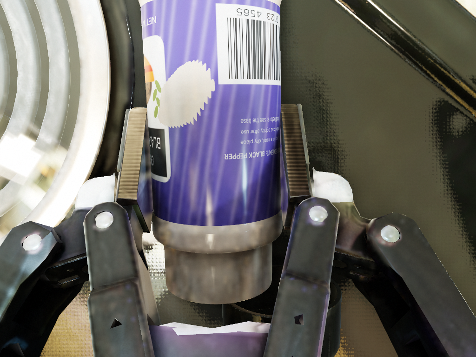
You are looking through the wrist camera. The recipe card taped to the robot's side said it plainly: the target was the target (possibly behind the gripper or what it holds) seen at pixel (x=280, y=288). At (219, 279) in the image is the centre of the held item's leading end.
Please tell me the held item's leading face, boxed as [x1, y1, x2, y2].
[166, 260, 271, 305]

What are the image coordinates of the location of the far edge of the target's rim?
(276, 267)

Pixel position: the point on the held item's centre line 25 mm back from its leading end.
(217, 213)

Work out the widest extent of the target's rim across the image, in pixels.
111

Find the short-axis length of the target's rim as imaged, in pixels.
49

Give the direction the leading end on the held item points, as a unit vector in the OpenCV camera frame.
[0.02, 0.98, 0.18]

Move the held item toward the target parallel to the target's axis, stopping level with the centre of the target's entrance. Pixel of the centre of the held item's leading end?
(219, 294)

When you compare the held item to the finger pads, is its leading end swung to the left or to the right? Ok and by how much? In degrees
0.3 deg left

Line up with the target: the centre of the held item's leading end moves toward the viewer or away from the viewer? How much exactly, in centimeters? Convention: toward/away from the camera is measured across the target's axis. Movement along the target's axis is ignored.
0.35 cm away

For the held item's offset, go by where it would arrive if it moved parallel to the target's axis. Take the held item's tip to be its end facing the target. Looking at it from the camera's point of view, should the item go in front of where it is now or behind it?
behind

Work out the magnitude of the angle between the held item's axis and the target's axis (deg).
0.6
